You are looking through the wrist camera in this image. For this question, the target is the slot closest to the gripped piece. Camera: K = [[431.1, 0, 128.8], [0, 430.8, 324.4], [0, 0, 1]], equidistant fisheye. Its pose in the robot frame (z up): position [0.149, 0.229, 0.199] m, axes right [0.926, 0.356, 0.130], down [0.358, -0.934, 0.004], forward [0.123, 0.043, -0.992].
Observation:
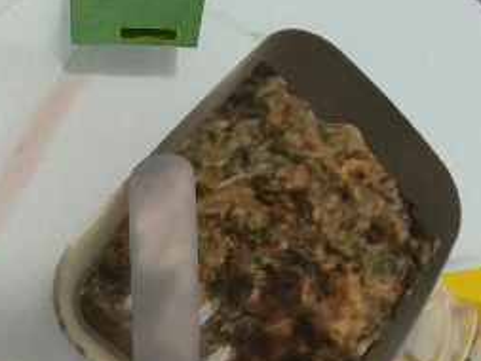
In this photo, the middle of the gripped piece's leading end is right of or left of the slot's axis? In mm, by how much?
3 mm left

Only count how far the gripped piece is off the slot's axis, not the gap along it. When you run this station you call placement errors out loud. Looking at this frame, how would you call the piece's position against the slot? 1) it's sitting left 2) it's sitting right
1

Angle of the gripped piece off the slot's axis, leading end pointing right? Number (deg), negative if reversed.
4

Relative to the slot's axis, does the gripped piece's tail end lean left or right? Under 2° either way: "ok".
Left
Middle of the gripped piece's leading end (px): [160, 154]
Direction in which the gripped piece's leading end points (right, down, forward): [0.01, -0.94, 0.34]

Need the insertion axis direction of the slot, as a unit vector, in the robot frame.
[-0.30, 0.84, -0.44]

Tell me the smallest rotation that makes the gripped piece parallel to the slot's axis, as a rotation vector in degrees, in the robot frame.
[-6, -1, 2]

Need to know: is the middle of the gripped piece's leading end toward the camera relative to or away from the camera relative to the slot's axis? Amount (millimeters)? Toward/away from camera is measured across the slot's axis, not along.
3 mm away

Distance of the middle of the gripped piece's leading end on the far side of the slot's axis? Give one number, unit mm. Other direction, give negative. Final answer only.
3

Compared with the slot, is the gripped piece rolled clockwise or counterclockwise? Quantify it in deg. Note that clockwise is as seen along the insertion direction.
19° counterclockwise

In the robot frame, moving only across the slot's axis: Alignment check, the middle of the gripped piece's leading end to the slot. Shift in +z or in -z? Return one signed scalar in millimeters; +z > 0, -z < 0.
3
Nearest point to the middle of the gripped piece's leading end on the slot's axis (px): [167, 146]
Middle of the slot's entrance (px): [148, 33]
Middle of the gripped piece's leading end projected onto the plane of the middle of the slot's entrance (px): [143, 39]
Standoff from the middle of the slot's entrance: 85 mm
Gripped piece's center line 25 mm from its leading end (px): [162, 216]
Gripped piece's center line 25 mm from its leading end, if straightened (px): [167, 211]

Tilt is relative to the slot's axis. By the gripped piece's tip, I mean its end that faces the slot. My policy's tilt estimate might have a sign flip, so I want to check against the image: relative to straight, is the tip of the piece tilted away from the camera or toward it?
The tip is tilted toward the camera.

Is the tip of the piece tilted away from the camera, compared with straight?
No
